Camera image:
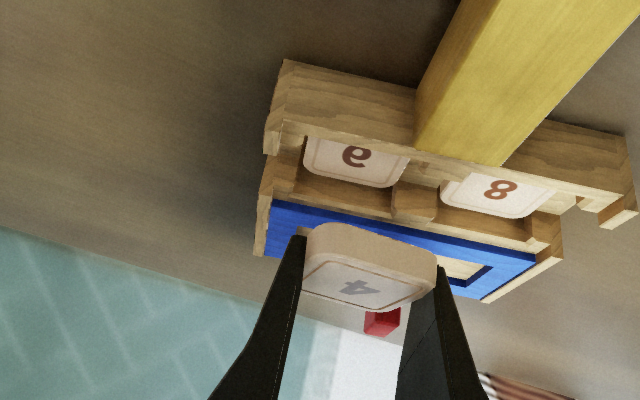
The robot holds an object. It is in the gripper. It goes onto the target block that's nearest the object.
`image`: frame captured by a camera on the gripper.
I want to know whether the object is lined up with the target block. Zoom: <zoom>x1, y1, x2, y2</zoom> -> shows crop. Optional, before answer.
<zoom>180, 20, 550, 390</zoom>
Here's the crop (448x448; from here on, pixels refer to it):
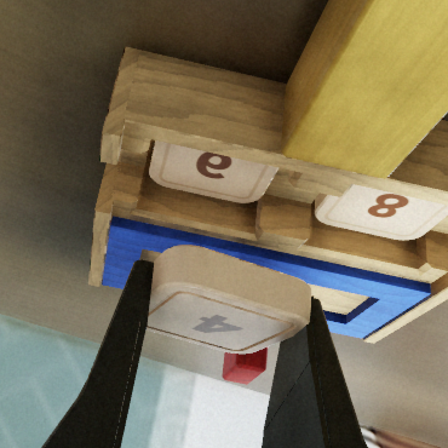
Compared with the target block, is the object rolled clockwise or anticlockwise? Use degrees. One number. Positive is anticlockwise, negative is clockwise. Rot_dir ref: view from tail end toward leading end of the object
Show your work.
Across its leading end, its midline runs from (147, 265) to (281, 306)
Matched to the target block, that would run from (143, 271) to (289, 301)
So it's rolled about 13° clockwise
=> -13
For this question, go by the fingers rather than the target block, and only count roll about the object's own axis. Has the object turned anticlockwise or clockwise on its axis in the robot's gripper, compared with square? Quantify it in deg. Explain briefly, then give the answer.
Across its leading end, its midline runs from (147, 265) to (281, 306)
Square in the fingers, that would run from (143, 270) to (288, 301)
So it's rolled about 12° clockwise
=> 12° clockwise
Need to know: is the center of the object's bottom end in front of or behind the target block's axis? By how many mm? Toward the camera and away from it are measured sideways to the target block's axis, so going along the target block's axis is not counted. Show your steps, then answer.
Leading end at (216, 286), target block at (213, 165)
Gap along the axis ≈ 32.4 mm
Pushed straight on, it lands at (234, 147)
Its miss has a component of 20.7 px toward the viewer
Scale that way ≈ 2.64 px/mm
Offset = 20.7 / 2.64 = 7.8 mm
=> 7.8 mm in front
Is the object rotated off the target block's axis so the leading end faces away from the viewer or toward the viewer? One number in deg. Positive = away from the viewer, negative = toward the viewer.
-1
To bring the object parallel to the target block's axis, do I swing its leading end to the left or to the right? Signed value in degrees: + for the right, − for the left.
0
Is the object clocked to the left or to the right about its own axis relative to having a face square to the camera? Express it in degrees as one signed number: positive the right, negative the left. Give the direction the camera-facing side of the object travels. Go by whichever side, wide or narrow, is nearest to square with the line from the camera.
23
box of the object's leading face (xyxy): [124, 236, 324, 323]
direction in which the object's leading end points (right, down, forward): [0.16, -0.87, 0.47]
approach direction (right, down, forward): [0.16, -0.86, 0.48]
